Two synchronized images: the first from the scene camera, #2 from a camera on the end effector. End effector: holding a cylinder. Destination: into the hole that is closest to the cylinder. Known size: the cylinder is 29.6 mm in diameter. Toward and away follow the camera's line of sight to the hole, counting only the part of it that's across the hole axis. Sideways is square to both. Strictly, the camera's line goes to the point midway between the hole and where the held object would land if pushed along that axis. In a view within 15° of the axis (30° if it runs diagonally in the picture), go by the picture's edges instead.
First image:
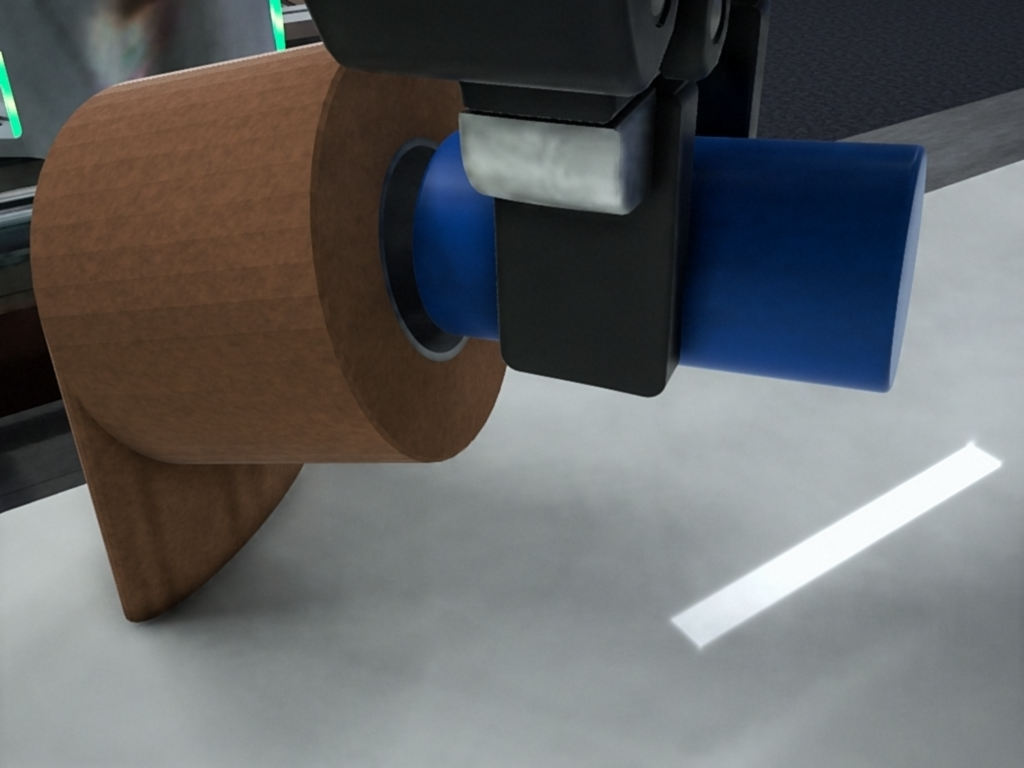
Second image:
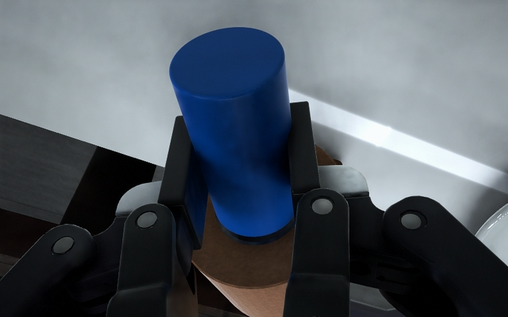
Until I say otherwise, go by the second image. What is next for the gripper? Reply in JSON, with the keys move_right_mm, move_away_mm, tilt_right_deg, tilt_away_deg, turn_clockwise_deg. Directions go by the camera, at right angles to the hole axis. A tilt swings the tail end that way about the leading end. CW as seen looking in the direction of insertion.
{"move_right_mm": 0.4, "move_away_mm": 2.5, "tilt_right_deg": -9, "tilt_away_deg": -5, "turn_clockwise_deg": 0}
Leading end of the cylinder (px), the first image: (462, 233)
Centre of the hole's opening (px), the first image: (435, 250)
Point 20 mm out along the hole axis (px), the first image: (562, 237)
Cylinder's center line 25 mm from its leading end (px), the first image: (626, 247)
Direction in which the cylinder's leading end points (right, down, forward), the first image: [-0.90, -0.14, 0.41]
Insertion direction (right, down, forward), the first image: [-0.92, 0.04, 0.38]
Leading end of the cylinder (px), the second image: (256, 201)
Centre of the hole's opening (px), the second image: (258, 202)
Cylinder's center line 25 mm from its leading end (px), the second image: (246, 153)
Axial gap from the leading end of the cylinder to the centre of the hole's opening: 5.4 mm
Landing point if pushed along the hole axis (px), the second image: (260, 208)
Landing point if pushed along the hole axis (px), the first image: (429, 236)

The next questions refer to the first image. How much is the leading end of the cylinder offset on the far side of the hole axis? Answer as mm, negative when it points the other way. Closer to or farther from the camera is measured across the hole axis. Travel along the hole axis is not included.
-1.5

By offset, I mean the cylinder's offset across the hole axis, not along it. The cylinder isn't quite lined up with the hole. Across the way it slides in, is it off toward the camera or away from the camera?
toward
